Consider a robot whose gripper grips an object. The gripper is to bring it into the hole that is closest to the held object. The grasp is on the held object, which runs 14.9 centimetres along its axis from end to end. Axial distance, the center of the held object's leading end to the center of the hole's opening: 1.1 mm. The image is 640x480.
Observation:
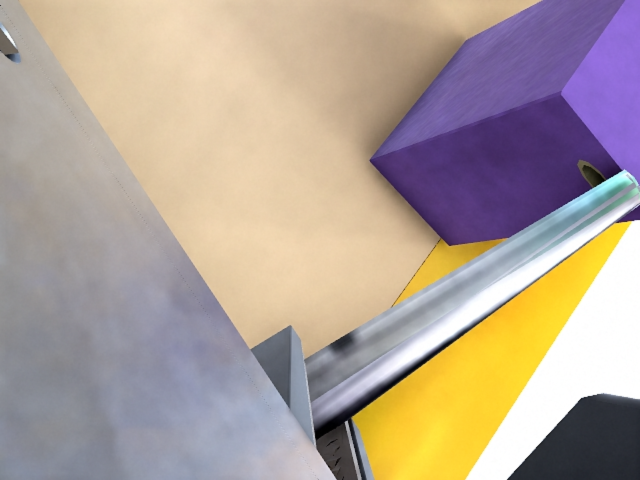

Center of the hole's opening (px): (601, 186)
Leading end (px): (637, 184)
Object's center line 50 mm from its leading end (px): (426, 323)
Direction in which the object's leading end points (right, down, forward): [0.84, -0.55, 0.03]
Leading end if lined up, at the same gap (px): (598, 189)
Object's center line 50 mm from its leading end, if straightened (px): (514, 386)
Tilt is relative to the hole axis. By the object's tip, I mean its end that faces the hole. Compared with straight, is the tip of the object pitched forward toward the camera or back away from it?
The tip is pitched forward toward the camera.
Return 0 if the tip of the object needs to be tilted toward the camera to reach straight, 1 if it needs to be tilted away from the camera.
1
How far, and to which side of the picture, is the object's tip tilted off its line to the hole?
23.4° to the right
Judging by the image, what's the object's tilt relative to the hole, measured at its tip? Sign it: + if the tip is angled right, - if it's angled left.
23.4°
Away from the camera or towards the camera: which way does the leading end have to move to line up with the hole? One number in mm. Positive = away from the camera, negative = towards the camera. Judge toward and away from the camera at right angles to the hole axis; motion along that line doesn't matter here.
7.5
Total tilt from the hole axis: 26.5 degrees
